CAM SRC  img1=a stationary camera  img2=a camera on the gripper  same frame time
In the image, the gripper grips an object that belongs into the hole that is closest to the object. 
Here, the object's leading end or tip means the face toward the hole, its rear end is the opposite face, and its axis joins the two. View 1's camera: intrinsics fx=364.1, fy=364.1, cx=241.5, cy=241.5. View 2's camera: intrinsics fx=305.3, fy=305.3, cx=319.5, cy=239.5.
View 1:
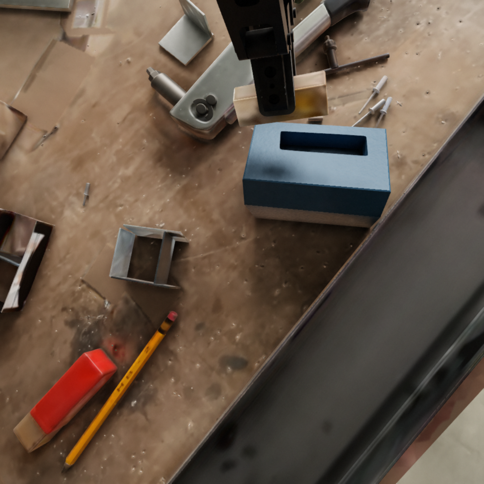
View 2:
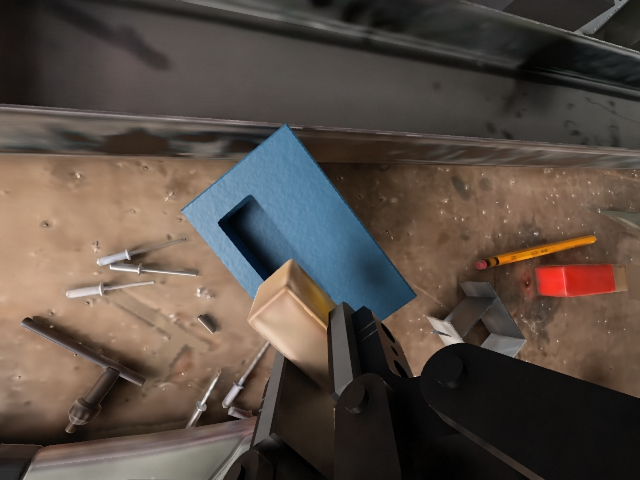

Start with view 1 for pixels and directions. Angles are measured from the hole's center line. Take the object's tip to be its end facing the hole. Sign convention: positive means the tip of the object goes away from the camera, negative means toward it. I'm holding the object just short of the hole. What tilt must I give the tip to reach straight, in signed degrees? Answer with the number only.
5
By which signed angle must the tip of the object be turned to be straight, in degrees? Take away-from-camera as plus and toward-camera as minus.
+5°
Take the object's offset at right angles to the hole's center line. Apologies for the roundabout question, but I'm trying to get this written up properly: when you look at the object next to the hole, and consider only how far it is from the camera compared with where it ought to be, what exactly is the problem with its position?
It's too close to the camera
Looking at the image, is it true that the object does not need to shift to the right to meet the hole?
No
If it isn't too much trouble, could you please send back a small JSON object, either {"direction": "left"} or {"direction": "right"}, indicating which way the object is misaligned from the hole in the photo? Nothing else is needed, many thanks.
{"direction": "left"}
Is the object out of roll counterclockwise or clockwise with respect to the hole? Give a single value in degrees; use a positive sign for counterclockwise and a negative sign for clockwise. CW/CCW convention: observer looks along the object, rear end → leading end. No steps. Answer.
2
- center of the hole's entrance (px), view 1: (322, 142)
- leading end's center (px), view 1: (282, 114)
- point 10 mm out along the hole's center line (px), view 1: (324, 131)
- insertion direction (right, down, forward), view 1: [0.06, 0.56, 0.83]
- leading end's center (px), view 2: (328, 325)
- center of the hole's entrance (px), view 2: (276, 261)
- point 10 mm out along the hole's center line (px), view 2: (272, 266)
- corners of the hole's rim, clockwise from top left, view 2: (215, 221), (250, 193), (335, 301), (300, 326)
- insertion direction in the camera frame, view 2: [0.04, -0.13, 0.99]
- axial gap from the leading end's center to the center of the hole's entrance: 27.8 mm
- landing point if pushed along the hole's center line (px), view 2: (328, 301)
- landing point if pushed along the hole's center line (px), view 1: (281, 147)
